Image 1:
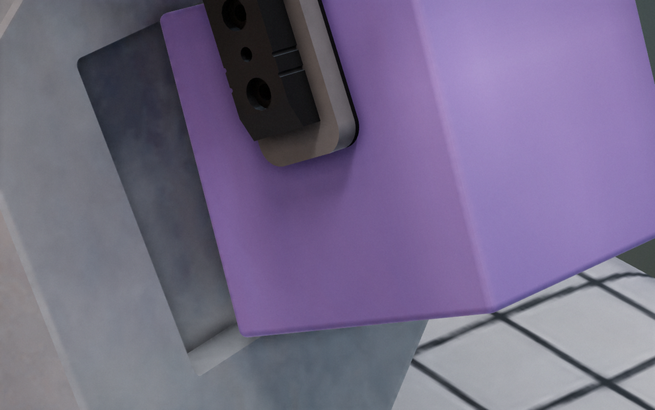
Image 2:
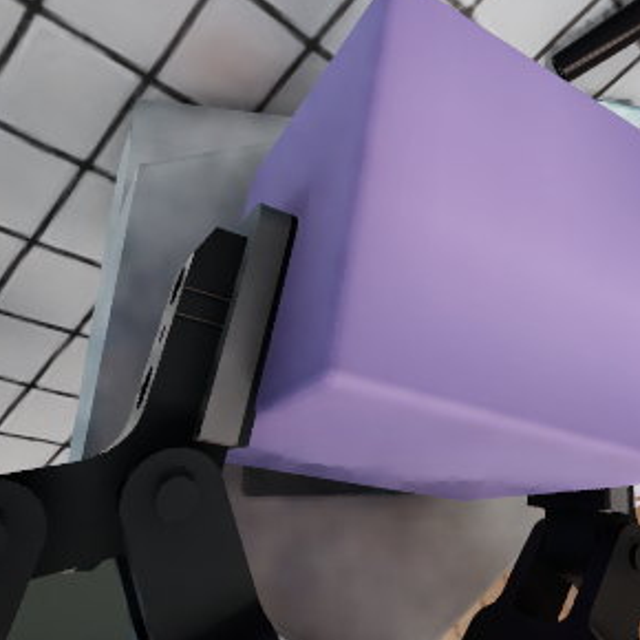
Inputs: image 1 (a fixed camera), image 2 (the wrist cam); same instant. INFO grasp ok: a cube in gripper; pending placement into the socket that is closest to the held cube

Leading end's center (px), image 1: (306, 142)
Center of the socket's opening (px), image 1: (246, 160)
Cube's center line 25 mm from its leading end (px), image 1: (390, 127)
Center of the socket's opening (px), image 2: (385, 354)
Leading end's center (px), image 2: (358, 336)
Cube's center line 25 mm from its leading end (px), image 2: (410, 306)
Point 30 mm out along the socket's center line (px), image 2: (448, 324)
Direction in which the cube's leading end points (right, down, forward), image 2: [-0.56, 0.36, 0.75]
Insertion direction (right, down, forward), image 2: [-0.56, 0.34, 0.75]
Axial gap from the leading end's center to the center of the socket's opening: 0.0076 m
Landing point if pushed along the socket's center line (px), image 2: (345, 343)
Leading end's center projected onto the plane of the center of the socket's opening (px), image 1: (282, 147)
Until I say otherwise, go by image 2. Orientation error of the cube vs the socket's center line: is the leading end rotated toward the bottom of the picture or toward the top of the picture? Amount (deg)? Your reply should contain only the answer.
1° down
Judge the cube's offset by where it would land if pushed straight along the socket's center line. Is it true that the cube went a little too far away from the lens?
No
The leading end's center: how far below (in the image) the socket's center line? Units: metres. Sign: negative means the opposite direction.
-0.0073
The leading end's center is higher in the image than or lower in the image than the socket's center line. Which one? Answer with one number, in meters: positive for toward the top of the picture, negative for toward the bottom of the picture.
0.0073
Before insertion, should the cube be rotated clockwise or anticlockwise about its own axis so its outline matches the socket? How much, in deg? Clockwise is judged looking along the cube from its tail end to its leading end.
8° anticlockwise
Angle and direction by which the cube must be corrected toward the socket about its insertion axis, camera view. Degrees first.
8° counterclockwise
